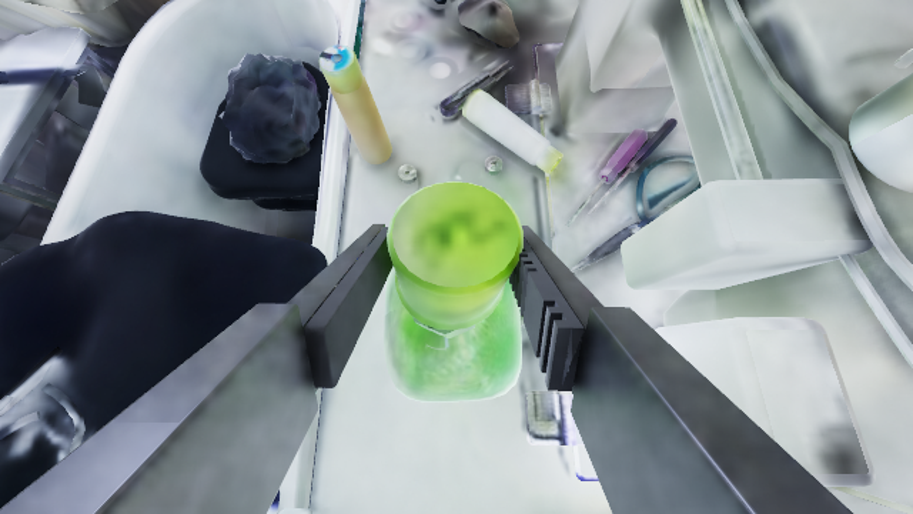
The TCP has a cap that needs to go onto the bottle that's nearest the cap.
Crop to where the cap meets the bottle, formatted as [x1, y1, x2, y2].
[370, 190, 530, 350]
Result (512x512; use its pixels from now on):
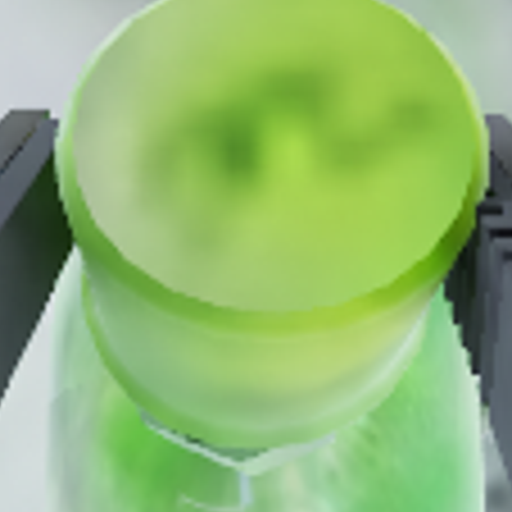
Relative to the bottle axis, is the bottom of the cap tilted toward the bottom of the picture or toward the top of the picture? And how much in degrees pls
10° down
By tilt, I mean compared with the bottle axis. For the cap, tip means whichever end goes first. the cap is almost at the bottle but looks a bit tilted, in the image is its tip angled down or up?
its tip is angled down.
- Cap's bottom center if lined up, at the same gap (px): [237, 307]
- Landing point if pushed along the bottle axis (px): [259, 295]
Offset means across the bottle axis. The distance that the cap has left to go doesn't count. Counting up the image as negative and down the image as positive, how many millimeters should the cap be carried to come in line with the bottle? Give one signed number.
+3 mm
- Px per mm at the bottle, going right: 8.7
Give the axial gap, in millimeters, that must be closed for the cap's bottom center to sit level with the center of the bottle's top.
Hard to tell when looking along the axis: probably 1 to 13 mm. A look from the side would help.
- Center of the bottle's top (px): [241, 322]
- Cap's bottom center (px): [257, 279]
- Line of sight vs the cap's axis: 24°
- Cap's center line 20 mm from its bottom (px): [254, 189]
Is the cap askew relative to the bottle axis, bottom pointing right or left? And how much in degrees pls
2° left
